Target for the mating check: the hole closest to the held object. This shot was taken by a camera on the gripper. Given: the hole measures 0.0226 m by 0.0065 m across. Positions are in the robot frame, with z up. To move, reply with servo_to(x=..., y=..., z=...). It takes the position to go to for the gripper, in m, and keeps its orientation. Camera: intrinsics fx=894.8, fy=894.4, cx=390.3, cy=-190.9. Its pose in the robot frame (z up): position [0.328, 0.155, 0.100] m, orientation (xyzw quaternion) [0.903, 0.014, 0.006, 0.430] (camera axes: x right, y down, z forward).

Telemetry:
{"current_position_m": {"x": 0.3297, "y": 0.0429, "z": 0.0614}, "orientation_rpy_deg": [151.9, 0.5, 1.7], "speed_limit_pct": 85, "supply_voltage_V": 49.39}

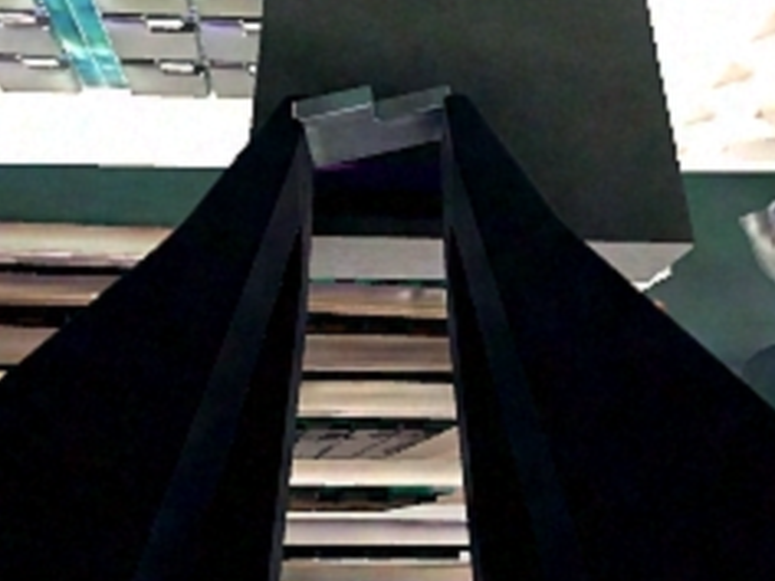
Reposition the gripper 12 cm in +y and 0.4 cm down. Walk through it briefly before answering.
Now at {"x": 0.3297, "y": 0.0429, "z": 0.0614}
Move by {"x": 0.0000, "y": 0.1200, "z": -0.0040}
x: 0.3297 + 0.0000 = 0.3297
y: 0.0429 + 0.1200 = 0.1629
z: 0.0614 - 0.0040 = 0.0574
So: servo_to(x=0.3297, y=0.1629, z=0.0574)

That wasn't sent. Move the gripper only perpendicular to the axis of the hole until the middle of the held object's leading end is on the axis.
servo_to(x=0.3320, y=0.0428, z=0.0637)
